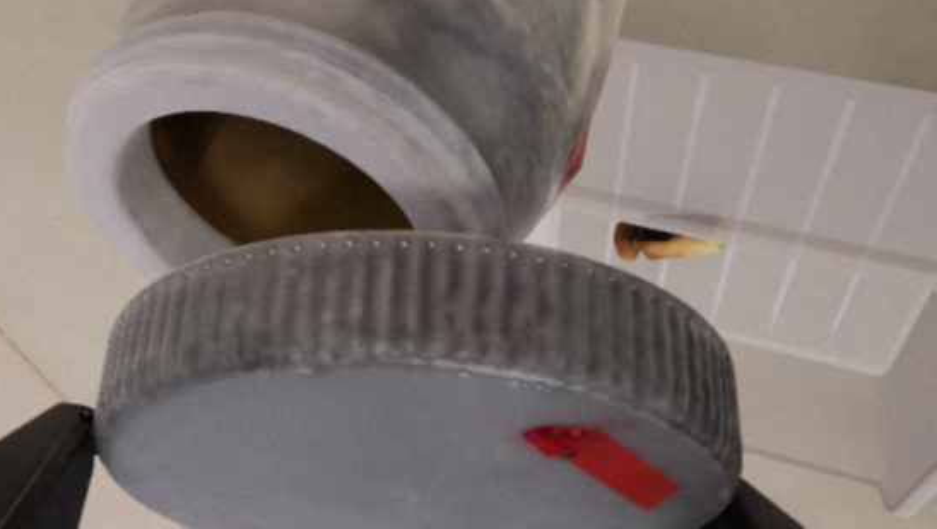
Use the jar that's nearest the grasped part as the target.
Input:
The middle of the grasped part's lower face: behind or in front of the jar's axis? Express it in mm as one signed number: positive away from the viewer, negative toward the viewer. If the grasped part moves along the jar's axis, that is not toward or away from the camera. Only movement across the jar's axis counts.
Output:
-9.1
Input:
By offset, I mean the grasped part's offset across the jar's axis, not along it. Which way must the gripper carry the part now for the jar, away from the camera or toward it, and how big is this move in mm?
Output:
Away from the camera, 9.1 mm.
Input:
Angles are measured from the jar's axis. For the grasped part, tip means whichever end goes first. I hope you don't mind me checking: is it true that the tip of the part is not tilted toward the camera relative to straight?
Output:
No
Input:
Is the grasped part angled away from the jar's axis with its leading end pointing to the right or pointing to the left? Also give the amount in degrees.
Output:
18° left
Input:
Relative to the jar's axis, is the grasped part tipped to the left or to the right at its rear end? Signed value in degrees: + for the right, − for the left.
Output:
+18
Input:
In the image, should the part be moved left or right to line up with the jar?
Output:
Left
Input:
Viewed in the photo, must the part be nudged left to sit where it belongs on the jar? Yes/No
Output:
Yes
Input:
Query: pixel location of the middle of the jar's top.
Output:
(263, 239)
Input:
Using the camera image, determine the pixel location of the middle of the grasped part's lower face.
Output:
(417, 386)
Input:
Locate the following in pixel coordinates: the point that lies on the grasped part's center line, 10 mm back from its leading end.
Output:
(411, 504)
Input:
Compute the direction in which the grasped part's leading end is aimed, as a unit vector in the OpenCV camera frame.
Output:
[0.06, -0.85, 0.53]
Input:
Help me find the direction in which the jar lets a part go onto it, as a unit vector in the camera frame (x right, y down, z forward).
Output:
[0.34, -0.73, 0.59]
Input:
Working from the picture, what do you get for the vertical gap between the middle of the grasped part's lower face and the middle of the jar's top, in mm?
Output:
12.2
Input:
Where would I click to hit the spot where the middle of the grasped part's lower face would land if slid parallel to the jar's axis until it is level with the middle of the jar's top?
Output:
(460, 274)
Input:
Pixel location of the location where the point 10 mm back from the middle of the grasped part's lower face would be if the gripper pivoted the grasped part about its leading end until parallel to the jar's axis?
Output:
(375, 491)
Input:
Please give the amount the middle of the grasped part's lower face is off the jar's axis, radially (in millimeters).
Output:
20.3
